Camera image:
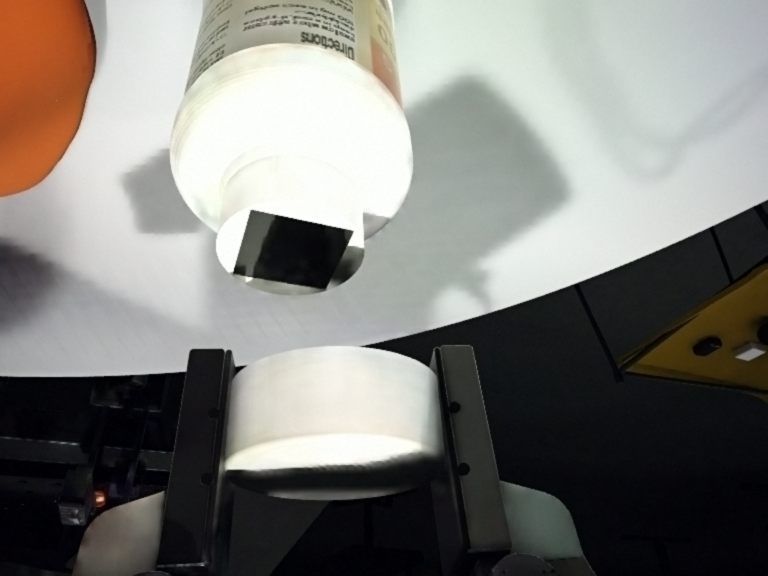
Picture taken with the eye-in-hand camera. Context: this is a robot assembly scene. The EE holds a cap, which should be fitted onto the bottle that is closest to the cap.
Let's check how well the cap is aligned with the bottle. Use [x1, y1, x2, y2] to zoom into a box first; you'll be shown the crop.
[150, 60, 580, 490]
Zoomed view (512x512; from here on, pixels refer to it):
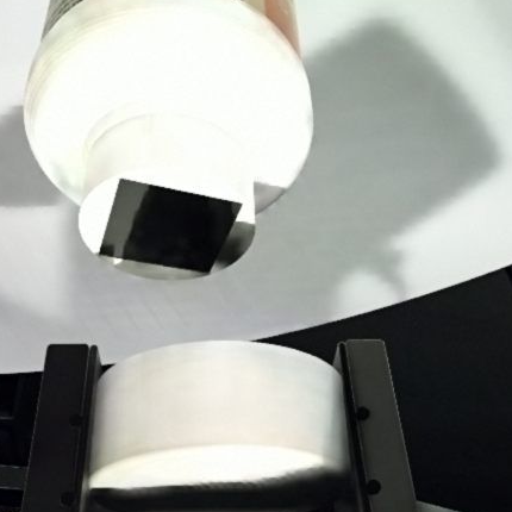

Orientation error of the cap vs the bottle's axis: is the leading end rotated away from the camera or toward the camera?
Toward

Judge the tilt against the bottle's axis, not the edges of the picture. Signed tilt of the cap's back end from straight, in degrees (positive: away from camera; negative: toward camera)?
+4°

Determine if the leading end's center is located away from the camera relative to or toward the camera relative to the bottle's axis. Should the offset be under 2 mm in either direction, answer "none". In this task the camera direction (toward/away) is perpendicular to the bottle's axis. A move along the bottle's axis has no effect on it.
Away

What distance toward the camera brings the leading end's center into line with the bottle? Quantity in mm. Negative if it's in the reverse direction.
+6
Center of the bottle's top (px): [168, 229]
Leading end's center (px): [221, 396]
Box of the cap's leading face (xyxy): [96, 340, 343, 437]
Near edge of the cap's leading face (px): [227, 340]
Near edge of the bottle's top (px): [166, 166]
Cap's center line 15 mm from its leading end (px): [221, 491]
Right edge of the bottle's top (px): [256, 230]
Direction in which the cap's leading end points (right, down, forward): [-0.04, -0.84, 0.53]
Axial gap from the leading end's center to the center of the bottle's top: 30 mm
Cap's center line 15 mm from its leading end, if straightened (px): [223, 488]
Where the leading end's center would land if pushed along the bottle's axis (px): [219, 250]
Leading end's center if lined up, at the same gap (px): [162, 379]
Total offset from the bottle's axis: 11 mm
